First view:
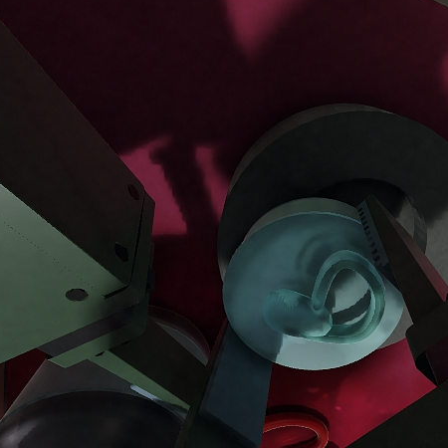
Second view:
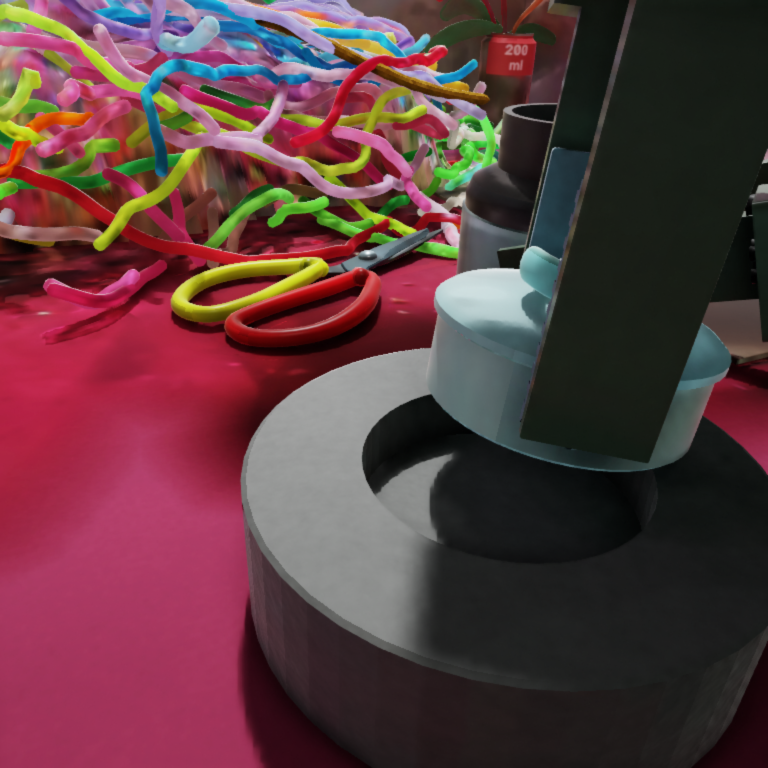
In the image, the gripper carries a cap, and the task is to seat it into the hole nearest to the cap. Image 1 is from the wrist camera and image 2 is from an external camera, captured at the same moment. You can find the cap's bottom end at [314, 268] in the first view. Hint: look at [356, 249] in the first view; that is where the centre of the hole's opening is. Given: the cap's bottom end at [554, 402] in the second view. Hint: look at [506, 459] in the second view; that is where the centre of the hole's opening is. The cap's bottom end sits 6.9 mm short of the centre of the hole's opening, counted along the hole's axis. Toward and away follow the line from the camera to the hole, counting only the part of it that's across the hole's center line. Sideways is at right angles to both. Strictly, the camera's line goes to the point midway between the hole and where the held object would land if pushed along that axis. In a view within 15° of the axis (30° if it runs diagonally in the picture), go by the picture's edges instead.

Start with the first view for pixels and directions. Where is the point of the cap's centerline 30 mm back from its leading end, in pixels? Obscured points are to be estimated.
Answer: [314, 312]
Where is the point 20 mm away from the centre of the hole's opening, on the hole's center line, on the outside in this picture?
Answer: [368, 273]
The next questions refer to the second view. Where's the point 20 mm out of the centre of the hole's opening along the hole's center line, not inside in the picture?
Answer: [517, 384]
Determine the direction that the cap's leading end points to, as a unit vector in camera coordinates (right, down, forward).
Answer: [-0.15, 0.90, 0.42]
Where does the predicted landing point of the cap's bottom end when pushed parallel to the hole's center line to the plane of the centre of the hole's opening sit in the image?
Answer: [549, 425]
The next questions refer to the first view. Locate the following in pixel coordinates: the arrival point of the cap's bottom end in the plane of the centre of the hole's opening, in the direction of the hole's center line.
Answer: [312, 260]
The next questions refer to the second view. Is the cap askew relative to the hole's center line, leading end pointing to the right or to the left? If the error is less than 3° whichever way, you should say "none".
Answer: Left
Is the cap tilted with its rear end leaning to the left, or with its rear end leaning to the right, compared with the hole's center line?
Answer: Right
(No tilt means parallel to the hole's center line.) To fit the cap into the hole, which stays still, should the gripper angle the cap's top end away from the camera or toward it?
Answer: Angle the top end 6.0 degrees toward the camera.
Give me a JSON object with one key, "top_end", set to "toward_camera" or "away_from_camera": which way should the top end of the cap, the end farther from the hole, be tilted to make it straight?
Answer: {"top_end": "toward_camera"}
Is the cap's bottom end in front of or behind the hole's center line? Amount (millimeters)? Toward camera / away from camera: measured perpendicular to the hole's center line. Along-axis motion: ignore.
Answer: Behind, 18.1 mm
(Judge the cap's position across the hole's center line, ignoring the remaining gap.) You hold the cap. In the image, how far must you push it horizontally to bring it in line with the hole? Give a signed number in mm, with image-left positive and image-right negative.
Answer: +8.8 mm
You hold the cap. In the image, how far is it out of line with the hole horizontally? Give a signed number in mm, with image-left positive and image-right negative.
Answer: -8.8 mm
